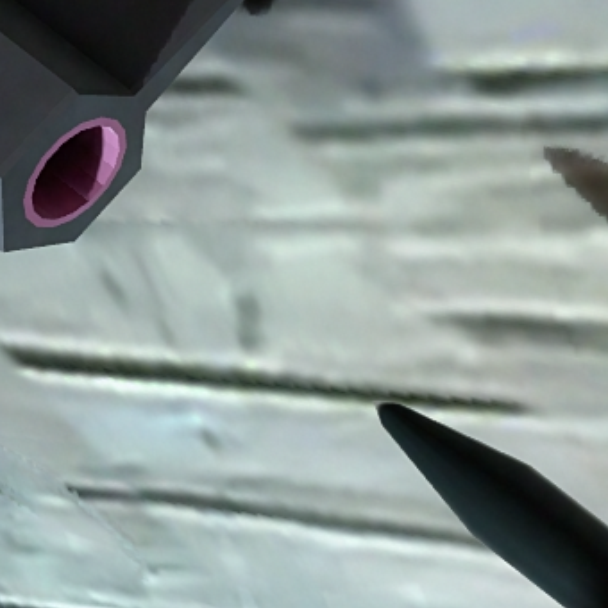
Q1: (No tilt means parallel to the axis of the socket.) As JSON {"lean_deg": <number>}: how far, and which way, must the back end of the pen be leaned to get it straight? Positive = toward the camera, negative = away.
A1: {"lean_deg": -9.4}
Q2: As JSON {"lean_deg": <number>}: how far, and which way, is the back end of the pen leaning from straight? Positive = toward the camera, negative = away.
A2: {"lean_deg": 9.4}
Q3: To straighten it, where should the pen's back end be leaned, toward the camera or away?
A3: It should be leaned away from the camera.
